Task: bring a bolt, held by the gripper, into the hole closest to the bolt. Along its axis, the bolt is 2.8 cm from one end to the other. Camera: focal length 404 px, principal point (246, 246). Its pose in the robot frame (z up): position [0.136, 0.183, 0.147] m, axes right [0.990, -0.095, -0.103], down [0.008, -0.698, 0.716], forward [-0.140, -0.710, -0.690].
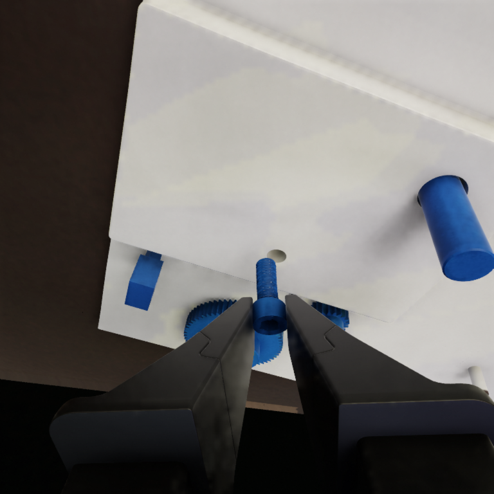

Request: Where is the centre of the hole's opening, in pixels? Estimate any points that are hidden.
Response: (276, 256)

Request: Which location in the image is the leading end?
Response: (265, 264)

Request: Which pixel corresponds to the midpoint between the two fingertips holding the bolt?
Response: (273, 303)

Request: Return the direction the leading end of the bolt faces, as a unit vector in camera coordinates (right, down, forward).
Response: [-0.02, -0.72, 0.69]

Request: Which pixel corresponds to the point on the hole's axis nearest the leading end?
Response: (273, 293)

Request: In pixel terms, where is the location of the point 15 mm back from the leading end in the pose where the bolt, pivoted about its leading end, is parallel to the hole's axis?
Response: (263, 295)

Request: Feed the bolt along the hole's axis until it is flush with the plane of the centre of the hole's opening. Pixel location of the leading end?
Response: (269, 226)

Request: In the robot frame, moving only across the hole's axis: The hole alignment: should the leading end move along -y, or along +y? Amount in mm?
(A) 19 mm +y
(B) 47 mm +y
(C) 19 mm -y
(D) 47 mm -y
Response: C

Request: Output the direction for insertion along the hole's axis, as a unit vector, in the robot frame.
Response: [0.00, 0.00, -1.00]

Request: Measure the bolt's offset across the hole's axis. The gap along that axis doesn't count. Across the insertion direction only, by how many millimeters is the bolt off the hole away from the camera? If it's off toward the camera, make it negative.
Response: -18 mm

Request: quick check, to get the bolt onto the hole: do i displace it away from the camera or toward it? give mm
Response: away from the camera, 18 mm

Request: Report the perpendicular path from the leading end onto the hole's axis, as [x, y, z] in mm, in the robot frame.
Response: [2.2, -18.5, 0.0]

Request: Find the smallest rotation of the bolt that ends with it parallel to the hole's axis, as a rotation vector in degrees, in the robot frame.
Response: [-1, -7, 0]

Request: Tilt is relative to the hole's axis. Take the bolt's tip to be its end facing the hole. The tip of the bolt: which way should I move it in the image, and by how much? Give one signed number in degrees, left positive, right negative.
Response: -7°
